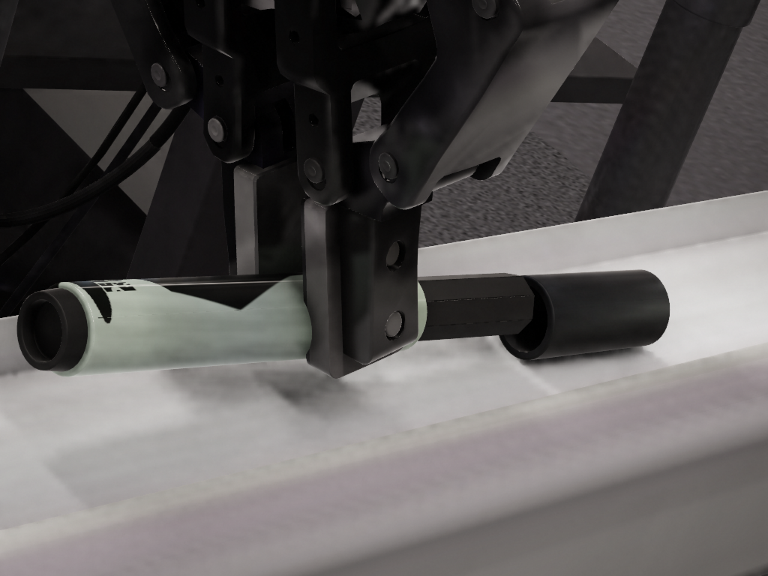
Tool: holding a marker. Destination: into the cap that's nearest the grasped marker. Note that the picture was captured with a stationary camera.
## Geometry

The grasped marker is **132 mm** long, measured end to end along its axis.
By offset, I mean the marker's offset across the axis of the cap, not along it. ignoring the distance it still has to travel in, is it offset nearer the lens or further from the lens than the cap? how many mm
nearer the lens, 2 mm

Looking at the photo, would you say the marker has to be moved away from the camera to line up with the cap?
Yes

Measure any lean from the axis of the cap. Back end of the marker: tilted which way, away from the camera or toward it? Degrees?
Toward the camera, 5.8°

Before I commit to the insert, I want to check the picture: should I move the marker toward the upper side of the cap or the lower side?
Move it toward the lower side in the picture.

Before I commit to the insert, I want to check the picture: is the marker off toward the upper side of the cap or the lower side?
It's off toward the upper side in the picture.

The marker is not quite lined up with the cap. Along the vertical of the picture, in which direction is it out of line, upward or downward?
Upward
